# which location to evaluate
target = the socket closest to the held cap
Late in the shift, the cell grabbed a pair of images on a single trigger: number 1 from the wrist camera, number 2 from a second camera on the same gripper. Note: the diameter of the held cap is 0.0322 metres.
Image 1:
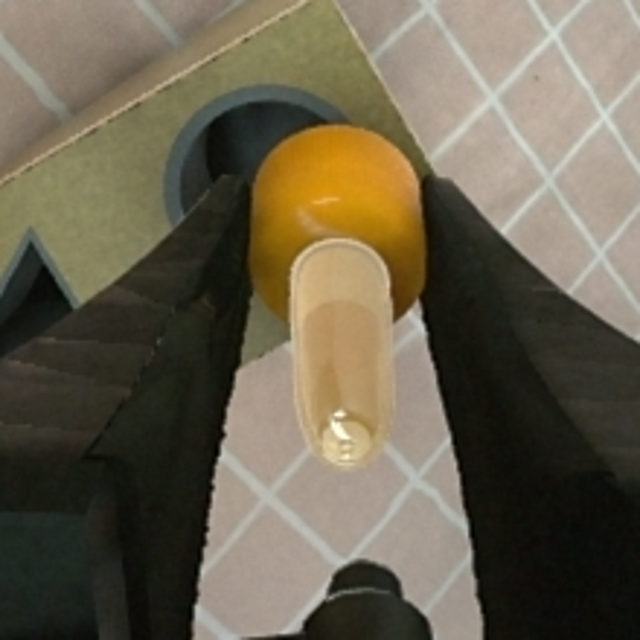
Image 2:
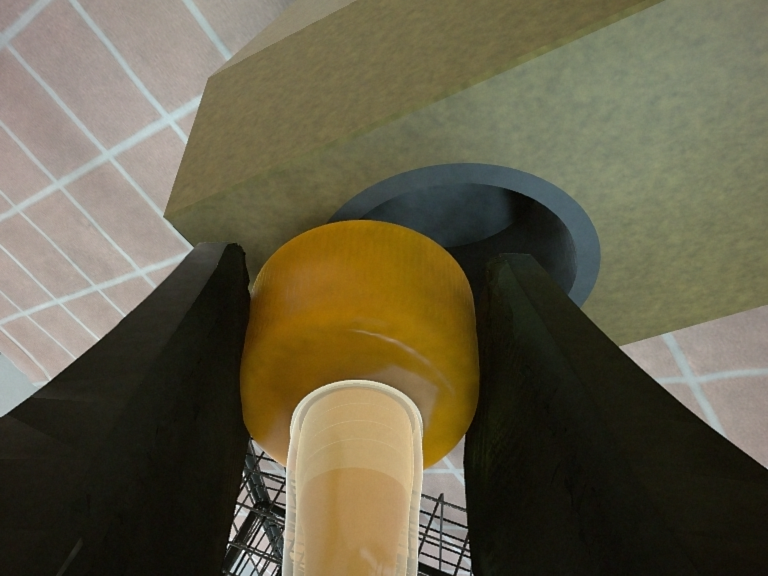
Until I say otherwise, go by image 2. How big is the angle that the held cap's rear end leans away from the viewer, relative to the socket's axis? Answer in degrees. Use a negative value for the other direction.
-13
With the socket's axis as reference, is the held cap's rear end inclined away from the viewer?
no
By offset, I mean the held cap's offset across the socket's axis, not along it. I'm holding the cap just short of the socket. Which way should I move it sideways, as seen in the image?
Right.
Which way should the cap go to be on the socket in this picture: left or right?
right
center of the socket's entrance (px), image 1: [269, 189]
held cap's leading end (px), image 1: [335, 198]
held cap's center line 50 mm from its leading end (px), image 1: [350, 452]
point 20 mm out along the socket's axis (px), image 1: [257, 231]
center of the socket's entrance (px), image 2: [453, 279]
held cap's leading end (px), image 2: [362, 312]
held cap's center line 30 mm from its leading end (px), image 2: [352, 477]
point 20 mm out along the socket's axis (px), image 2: [463, 389]
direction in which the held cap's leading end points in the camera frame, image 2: [0.01, -0.58, 0.82]
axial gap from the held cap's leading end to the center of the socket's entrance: 6.5 mm
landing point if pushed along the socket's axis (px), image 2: [363, 279]
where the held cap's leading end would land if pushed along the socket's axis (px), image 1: [335, 186]
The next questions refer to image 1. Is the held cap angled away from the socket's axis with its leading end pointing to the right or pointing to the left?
left
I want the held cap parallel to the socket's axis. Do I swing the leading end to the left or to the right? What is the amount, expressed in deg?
right, 3°
